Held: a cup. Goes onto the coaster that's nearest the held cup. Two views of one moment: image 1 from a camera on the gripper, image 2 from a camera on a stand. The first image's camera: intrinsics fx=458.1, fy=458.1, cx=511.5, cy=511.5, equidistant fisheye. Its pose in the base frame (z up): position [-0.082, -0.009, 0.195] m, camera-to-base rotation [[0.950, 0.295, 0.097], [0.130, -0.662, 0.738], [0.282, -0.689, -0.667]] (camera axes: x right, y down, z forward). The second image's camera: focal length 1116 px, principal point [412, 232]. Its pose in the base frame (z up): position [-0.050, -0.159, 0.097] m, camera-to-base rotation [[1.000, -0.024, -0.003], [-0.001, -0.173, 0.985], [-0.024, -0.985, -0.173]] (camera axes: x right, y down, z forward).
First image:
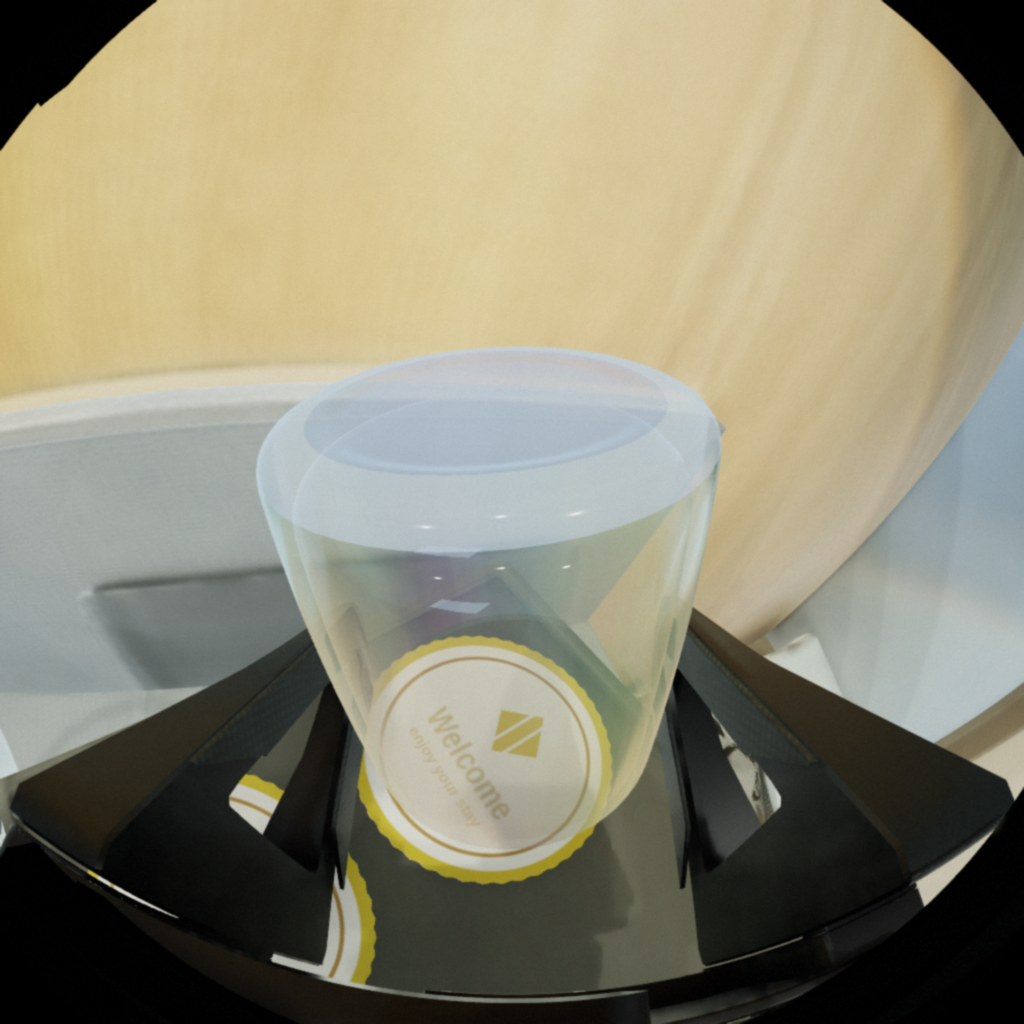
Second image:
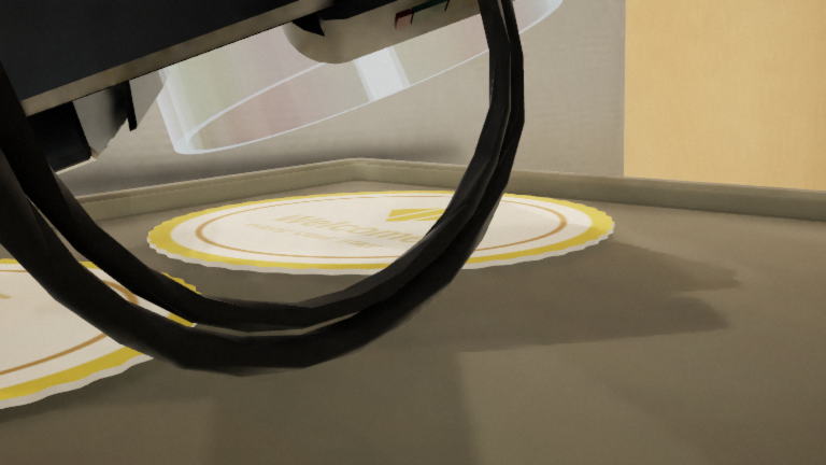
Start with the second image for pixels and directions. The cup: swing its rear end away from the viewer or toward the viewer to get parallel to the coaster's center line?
Toward
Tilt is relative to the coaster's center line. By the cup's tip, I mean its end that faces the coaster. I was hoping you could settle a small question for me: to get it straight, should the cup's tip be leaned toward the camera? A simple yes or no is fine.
No
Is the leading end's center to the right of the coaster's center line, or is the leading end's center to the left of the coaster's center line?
Left
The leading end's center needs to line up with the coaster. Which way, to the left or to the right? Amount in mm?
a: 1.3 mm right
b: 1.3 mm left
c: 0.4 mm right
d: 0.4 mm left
a
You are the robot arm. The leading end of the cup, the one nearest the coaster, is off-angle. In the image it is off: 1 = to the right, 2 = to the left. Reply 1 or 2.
1
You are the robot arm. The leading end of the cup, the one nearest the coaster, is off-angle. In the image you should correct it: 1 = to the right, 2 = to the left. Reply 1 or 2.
2
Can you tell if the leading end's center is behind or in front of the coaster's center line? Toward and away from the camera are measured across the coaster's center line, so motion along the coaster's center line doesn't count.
Behind
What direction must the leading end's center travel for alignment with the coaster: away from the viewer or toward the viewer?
Toward
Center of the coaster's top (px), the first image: [489, 751]
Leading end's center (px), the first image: [510, 713]
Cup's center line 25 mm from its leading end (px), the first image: [504, 651]
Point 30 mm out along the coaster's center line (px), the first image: [520, 718]
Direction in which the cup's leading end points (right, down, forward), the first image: [0.04, 0.84, 0.54]
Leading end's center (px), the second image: [370, 78]
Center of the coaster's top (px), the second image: [382, 221]
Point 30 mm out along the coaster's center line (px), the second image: [377, 47]
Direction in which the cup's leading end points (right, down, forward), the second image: [0.37, 0.93, 0.01]
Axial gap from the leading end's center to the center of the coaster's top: 24.7 mm
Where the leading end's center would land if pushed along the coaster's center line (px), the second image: [374, 219]
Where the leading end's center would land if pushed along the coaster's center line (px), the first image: [486, 740]
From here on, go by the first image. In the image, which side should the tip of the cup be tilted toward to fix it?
Left
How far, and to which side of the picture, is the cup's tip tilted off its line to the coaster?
19° to the right
